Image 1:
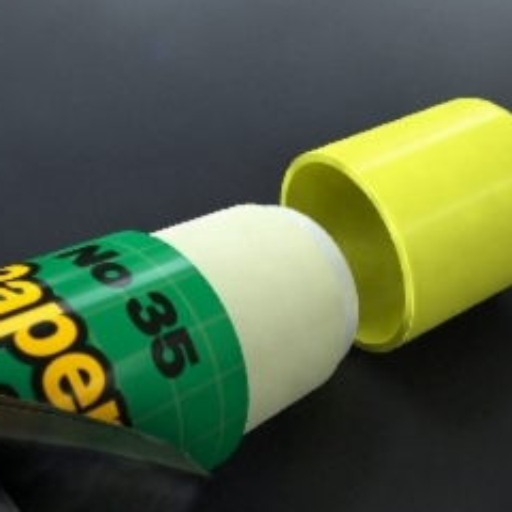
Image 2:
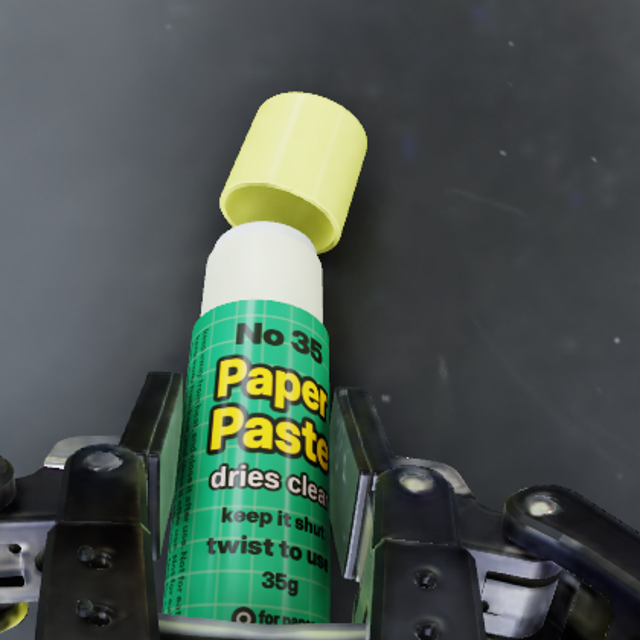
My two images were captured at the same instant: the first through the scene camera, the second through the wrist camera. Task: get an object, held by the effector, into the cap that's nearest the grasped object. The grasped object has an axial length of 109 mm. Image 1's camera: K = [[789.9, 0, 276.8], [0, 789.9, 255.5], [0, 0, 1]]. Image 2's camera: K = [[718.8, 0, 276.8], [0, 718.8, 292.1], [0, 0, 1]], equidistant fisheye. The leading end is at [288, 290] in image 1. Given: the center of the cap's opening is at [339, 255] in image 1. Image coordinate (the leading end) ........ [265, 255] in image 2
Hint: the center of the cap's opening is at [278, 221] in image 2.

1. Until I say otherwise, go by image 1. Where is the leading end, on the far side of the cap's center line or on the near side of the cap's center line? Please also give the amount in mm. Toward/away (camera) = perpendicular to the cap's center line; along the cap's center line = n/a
2 mm to the far side
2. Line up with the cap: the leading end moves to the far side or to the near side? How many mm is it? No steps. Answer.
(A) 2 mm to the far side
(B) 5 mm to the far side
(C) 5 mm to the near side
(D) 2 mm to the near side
D
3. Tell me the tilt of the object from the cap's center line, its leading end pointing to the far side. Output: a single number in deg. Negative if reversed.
20
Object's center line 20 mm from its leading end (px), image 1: [184, 339]
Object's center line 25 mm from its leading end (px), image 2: [260, 342]
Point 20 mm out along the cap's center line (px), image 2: [252, 292]
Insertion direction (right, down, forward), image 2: [0.30, -0.86, 0.41]
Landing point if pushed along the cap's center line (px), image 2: [276, 225]
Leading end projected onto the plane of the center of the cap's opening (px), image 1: [337, 267]
